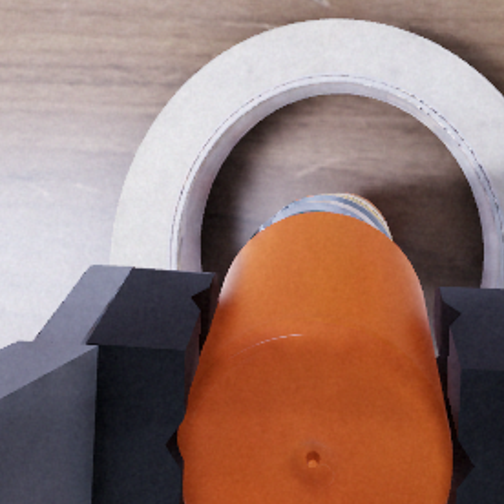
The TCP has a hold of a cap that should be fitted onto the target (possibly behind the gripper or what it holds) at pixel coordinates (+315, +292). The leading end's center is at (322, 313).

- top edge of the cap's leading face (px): (320, 211)

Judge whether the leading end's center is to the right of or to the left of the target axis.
right

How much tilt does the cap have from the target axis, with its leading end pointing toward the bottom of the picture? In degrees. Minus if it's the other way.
-22

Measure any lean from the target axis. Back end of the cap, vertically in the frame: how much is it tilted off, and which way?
22°, down

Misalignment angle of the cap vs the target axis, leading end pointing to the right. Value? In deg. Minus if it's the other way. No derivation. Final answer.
-2

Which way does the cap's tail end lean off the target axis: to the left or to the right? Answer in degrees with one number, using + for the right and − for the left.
2
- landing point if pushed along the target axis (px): (328, 299)
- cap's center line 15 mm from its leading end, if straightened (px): (311, 337)
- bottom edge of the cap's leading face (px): (323, 416)

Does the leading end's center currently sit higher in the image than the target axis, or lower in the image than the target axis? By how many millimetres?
0.9 mm lower

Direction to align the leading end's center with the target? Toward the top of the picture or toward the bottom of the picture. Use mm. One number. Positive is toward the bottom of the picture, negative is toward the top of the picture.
-0.9
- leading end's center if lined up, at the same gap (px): (307, 305)
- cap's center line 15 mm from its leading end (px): (317, 395)

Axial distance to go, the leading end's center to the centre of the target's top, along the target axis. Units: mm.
Can't tell exactly when looking along the axis: probably 10 to 22 mm. A look from the side would settle it.
